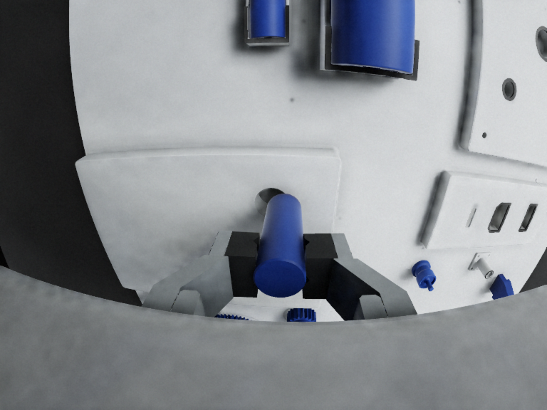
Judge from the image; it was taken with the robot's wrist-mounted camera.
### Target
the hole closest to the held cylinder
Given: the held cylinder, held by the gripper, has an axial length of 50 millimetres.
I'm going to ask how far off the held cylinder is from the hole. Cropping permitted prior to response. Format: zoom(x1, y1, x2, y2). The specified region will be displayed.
zoom(220, 150, 410, 340)
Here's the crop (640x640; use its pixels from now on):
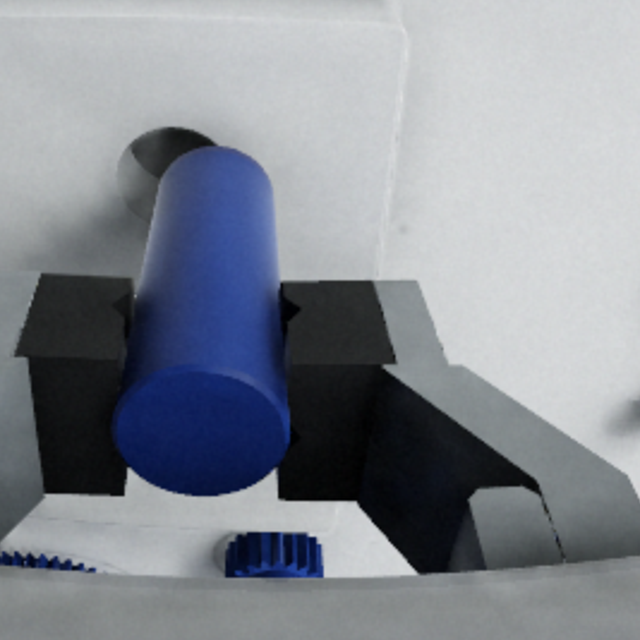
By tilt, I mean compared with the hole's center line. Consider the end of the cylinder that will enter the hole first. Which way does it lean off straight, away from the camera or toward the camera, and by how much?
Away from the camera, 5°
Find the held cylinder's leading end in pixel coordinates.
(215, 198)
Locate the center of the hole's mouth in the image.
(174, 180)
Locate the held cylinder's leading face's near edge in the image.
(222, 144)
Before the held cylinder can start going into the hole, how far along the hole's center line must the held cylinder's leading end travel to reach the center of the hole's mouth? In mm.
4.5 mm
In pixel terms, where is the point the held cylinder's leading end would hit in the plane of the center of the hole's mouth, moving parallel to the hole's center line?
(216, 182)
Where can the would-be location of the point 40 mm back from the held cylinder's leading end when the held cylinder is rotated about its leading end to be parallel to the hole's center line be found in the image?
(201, 397)
